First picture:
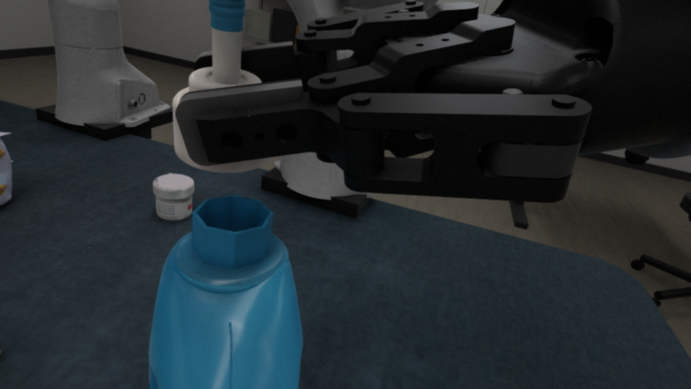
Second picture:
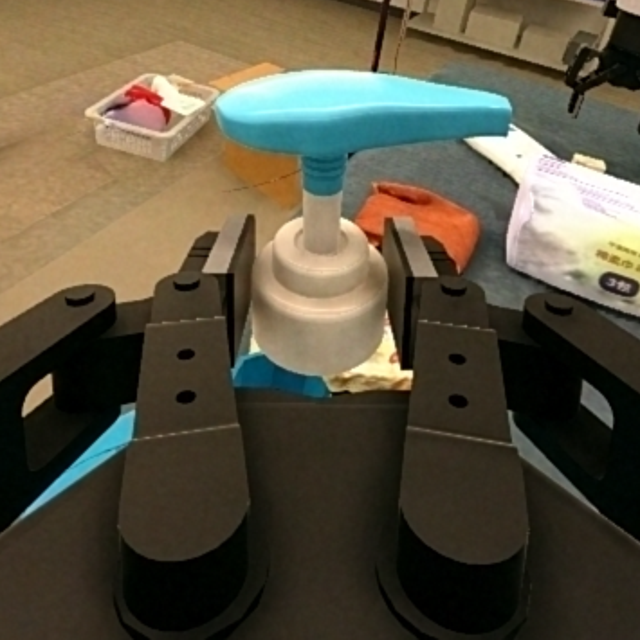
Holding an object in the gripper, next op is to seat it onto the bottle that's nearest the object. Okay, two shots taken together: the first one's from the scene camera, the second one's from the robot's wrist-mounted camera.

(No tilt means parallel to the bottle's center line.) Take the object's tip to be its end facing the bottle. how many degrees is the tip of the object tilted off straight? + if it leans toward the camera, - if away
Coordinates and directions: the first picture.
-7°
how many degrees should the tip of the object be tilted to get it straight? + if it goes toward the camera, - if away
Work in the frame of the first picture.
+7°
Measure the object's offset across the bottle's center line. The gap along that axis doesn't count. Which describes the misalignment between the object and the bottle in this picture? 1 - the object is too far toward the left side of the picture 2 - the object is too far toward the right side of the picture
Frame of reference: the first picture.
1
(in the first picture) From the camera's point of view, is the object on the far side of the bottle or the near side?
The far side
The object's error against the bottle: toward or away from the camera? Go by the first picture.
Away
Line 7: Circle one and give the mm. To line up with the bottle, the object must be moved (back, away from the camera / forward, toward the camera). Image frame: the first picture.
Forward, toward the camera, 8.3 mm
